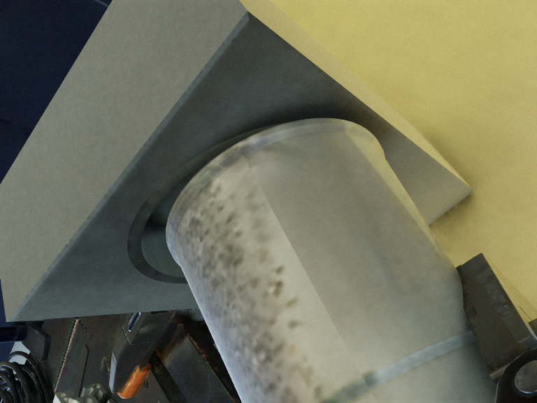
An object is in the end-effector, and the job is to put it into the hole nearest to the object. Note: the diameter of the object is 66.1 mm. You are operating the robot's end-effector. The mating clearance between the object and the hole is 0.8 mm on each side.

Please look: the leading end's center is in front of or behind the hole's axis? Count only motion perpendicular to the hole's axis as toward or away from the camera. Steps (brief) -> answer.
Leading end at (280, 208), hole at (252, 215)
Gap along the axis ≈ 5.7 mm
Pushed straight in, it lands at (271, 193)
Its miss has a component of 9.7 px toward the viewer
Scale that way ≈ 1.64 px/mm
Offset = 9.7 / 1.64 = 5.9 mm
Answer: in front
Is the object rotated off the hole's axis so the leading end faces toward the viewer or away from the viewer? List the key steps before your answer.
If it were straight, the object would be seen about 62° from end-on
It's seen about 58° from end-on
Its rear end leans 62 - 58 = 4° toward the viewer, so its leading end points away from the viewer
Answer: away
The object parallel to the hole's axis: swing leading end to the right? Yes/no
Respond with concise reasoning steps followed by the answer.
Leading end at (280, 208)
50 mm back along its center line: (372, 381)
If it were straight, that would be at (381, 378)
The difference has a component of 9.4 px to the left
At about 4.54 px/mm, that's 9.4 / 4.54 = 2.1 mm
Its rear end leans asin(2.1 / 50) = 2° that way, so its leading end points to the right
Answer: no
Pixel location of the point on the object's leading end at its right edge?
(383, 154)
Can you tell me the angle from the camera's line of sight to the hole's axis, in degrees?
61
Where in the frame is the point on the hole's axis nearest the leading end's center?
(260, 230)
